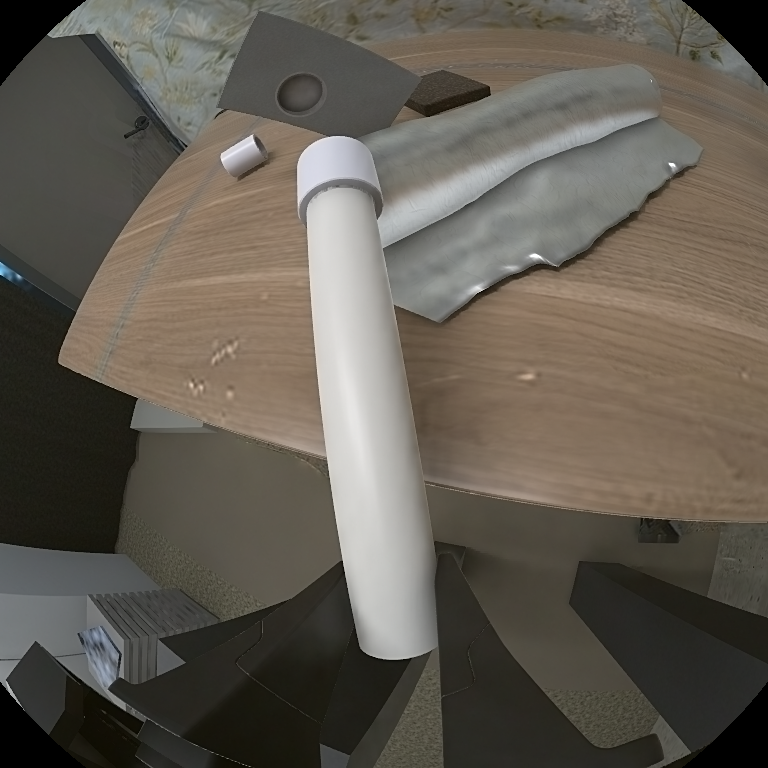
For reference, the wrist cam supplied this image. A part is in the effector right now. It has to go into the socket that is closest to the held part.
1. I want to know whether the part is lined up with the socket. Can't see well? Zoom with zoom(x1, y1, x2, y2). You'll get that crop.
zoom(160, 0, 630, 470)
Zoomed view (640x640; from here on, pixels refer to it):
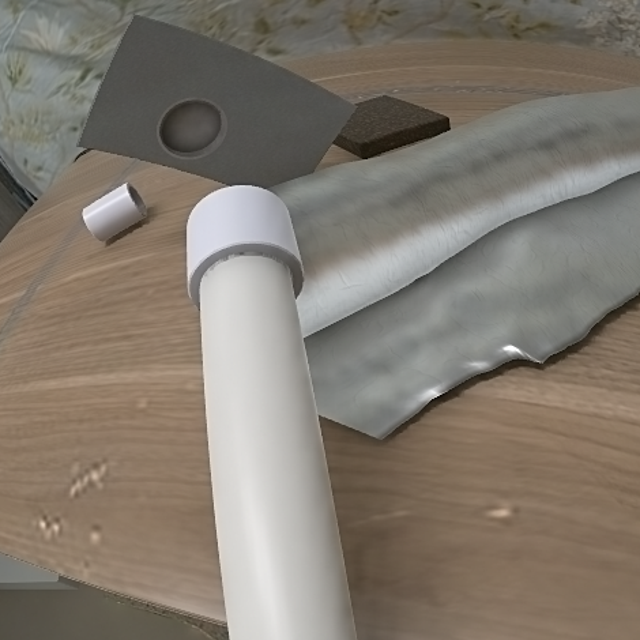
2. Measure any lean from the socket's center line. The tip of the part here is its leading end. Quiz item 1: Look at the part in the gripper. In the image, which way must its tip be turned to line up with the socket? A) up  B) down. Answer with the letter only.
B
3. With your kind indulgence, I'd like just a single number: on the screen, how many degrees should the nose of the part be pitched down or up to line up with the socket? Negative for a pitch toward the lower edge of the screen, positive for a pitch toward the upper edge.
-11°
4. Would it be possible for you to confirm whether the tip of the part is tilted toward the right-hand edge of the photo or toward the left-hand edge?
It is tilted toward the right-hand edge.
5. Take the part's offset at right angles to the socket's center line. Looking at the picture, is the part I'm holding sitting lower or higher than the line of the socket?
lower
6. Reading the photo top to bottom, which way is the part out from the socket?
Toward the bottom
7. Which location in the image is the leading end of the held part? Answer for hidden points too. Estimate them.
(238, 225)
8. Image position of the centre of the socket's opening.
(192, 128)
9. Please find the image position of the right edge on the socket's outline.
(224, 123)
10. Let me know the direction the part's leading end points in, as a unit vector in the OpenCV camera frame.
[-0.15, -0.96, 0.25]
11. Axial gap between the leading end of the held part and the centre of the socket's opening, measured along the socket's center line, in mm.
Unclear from nearly end-on: about 102 to 130 mm. A look from the side would help.
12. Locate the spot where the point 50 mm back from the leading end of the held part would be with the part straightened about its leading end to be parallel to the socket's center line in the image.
(279, 305)
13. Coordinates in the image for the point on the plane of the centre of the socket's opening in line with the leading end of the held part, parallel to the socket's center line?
(194, 143)
